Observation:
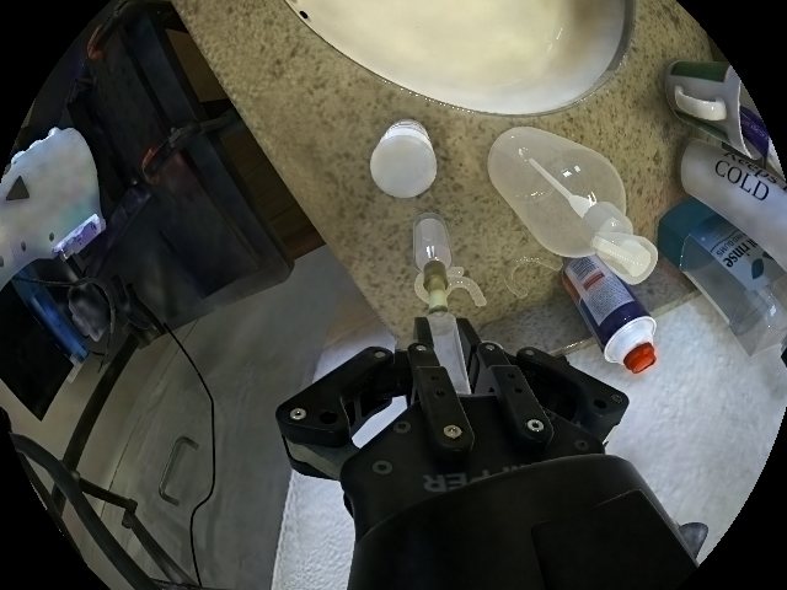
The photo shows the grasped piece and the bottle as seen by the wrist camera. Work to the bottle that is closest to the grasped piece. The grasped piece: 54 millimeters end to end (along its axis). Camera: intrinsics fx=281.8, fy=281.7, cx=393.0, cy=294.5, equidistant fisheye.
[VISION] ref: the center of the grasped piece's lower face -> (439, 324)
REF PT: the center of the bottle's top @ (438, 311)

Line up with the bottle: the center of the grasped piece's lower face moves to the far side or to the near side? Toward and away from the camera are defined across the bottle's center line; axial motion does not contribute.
Far side

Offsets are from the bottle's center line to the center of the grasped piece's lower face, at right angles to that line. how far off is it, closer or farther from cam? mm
closer, 1.9 mm

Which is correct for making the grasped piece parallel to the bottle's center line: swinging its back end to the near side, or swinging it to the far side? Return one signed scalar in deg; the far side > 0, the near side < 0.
1

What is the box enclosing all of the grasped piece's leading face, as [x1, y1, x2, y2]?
[422, 311, 456, 336]

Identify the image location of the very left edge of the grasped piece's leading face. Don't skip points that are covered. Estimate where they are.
(422, 326)

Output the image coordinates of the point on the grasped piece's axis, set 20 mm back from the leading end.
(443, 348)

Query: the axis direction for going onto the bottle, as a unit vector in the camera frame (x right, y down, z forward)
[0.06, -0.63, 0.77]

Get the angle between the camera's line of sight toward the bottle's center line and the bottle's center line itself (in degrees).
43

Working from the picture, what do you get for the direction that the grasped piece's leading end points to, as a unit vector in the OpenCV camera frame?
[0.00, -0.61, 0.79]

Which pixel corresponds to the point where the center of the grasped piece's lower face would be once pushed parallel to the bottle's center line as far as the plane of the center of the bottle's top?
(438, 309)
